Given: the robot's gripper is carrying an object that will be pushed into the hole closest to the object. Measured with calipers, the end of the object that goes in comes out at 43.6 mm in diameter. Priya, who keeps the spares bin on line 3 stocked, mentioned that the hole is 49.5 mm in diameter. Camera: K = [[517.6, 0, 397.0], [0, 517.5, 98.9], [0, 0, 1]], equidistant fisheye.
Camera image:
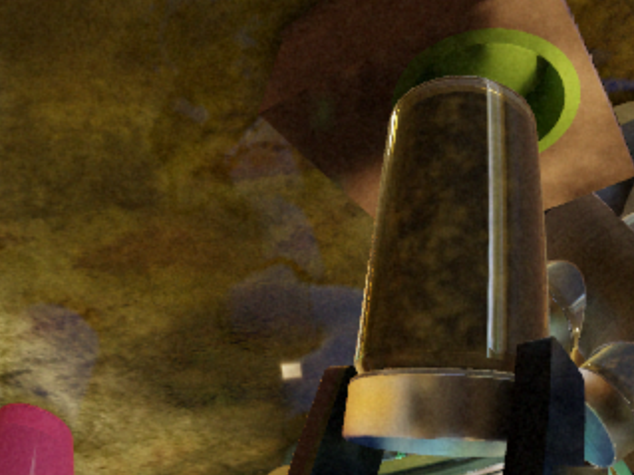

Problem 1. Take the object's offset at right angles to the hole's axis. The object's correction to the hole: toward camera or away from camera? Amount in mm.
Away from camera, 1.8 mm.

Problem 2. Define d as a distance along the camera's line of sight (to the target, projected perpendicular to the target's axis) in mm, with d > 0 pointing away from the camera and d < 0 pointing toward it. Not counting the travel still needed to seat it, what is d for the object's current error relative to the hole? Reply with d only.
-1.8

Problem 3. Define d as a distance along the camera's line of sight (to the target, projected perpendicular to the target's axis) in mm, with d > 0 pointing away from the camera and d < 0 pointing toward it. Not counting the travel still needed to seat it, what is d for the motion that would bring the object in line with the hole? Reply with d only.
1.8

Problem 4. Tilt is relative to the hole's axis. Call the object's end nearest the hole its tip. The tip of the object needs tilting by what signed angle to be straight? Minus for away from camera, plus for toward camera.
-4°

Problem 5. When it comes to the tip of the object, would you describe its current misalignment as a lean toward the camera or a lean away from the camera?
Toward

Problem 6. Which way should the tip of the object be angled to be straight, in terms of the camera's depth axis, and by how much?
Away from the camera, 4°

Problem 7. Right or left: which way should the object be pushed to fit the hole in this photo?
It should be pushed to the right.

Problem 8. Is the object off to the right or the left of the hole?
It's off to the left.

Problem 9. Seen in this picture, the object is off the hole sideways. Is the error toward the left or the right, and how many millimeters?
Toward the left, 8.0 mm

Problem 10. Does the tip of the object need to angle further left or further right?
Further left

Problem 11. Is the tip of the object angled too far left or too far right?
Too far right

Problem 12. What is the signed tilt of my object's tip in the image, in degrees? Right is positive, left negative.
5°
